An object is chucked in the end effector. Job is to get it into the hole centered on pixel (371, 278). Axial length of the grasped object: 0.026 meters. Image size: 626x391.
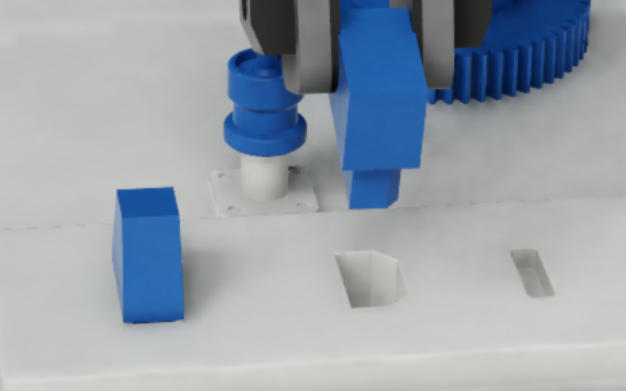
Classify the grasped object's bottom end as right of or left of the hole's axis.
left

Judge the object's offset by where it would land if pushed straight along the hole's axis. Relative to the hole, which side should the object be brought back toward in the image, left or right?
Right

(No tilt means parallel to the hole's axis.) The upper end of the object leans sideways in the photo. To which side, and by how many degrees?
Right, 3°

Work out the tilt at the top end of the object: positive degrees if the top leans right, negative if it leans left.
+3°

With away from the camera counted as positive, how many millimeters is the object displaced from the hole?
-10.1 mm

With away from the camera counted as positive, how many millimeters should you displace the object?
10.1 mm

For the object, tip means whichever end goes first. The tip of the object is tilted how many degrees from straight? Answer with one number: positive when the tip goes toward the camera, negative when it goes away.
-13°

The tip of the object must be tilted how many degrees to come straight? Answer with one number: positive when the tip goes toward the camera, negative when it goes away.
+13°
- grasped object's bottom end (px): [367, 174]
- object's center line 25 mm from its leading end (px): [379, 53]
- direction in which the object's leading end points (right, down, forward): [-0.11, 0.79, 0.60]
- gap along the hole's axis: 24.7 mm
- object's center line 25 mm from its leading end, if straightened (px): [372, 34]
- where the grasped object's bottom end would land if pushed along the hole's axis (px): [363, 308]
